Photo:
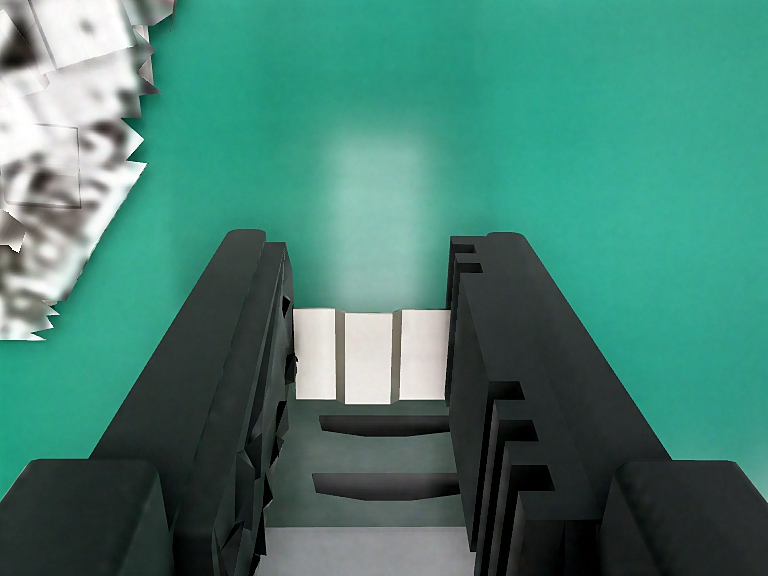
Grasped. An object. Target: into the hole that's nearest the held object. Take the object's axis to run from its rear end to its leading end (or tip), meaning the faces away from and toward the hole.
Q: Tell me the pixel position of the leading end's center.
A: [374, 396]
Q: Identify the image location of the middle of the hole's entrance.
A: [395, 486]
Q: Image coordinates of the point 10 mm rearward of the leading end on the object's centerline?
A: [376, 309]
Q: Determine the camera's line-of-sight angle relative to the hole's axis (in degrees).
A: 51 degrees
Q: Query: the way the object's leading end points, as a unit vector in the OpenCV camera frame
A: [-0.02, 0.92, 0.38]
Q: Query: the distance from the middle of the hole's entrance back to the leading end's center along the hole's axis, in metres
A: 0.012 m
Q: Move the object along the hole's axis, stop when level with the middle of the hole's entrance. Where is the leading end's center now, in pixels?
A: [373, 489]
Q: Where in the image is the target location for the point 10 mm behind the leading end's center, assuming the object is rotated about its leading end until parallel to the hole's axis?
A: [376, 309]
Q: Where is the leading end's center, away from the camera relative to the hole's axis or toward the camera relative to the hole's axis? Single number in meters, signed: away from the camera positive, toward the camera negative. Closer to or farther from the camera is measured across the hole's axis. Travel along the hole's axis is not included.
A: -0.001
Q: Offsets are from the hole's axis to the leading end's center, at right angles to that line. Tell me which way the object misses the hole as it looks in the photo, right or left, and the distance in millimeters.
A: Left, 2 millimeters
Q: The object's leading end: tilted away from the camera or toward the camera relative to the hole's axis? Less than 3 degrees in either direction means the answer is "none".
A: none
